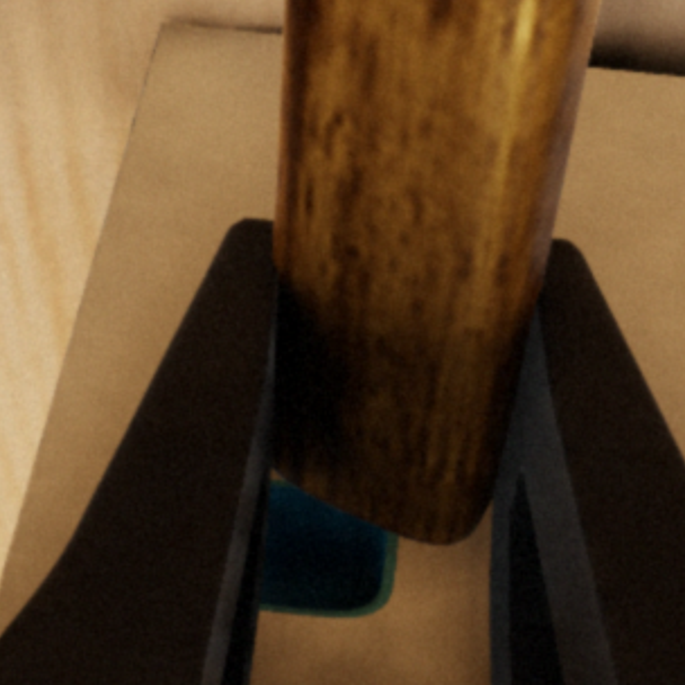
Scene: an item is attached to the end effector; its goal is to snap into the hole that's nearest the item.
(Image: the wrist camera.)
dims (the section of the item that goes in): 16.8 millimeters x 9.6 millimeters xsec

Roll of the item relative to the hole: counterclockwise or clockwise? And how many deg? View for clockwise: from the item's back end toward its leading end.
19.9 degrees clockwise
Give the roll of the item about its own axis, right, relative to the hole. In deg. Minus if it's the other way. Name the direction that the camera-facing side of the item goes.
-19.9
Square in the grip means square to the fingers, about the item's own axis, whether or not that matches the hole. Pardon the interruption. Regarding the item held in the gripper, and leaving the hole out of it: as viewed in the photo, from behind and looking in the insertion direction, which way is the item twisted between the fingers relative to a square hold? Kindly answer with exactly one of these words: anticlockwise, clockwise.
clockwise
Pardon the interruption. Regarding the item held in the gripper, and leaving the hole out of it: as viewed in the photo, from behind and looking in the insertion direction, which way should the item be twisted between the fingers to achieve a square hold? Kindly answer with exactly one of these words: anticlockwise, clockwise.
anticlockwise
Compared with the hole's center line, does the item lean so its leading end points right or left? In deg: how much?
0.3 degrees left
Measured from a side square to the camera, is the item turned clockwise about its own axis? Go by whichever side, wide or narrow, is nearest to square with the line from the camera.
Yes
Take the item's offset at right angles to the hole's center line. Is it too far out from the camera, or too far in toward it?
Too far in toward the camera, 1 mm.
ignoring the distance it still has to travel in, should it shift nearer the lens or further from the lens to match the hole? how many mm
further from the lens, 1 mm
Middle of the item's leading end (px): (379,484)
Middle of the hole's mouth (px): (272,543)
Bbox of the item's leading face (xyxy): [282, 420, 477, 553]
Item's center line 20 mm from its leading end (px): (402,308)
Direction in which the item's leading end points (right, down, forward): [-0.05, 0.63, 0.77]
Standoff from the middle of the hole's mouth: 11 mm
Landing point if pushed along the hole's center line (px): (371,559)
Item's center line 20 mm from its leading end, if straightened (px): (400,310)
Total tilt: 0.5 degrees
